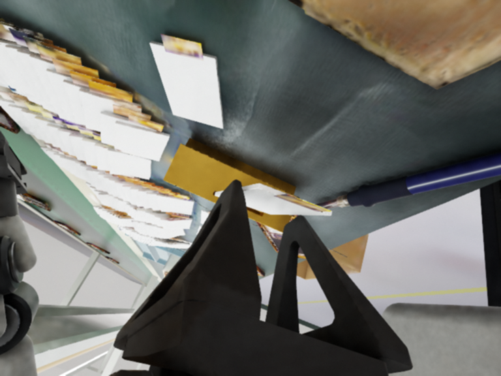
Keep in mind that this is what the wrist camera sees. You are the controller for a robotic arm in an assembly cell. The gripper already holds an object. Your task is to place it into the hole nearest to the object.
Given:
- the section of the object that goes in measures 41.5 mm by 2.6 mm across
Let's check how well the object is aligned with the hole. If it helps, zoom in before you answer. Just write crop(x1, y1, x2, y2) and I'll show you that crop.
crop(200, 130, 350, 280)
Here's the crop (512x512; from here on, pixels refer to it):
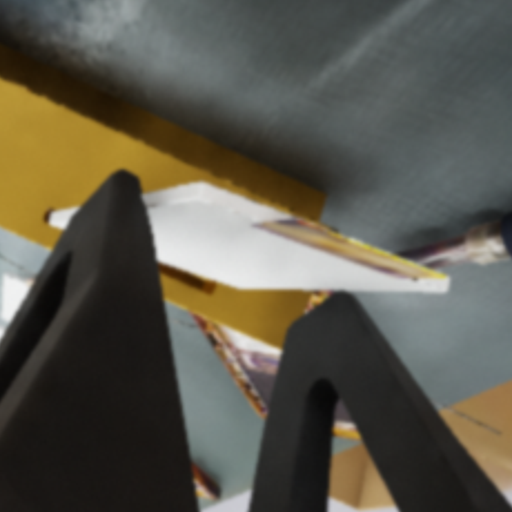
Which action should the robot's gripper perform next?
Swing the object's rear end 19 degrees left, pivoting on its leading end. Turn it 7 degrees clockwise, as seen from its rear end. Then slide it straight in.
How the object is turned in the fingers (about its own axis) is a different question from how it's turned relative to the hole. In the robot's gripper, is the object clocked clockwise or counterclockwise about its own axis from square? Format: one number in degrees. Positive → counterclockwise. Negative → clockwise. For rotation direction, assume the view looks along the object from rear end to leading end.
8
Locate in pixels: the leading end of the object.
(149, 251)
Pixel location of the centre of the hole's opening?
(130, 251)
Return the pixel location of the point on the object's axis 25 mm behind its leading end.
(213, 249)
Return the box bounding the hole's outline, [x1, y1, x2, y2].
[42, 206, 217, 295]
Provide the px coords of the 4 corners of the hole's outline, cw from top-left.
(48, 206), (217, 282), (211, 295), (42, 220)
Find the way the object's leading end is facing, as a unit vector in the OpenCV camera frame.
[-0.44, 0.06, 0.89]
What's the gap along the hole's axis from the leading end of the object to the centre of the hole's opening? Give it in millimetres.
Can't tell exactly from nearly end-on: probably 32 to 54 mm. A look from the side would settle it.
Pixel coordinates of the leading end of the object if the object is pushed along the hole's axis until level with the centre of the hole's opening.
(131, 252)
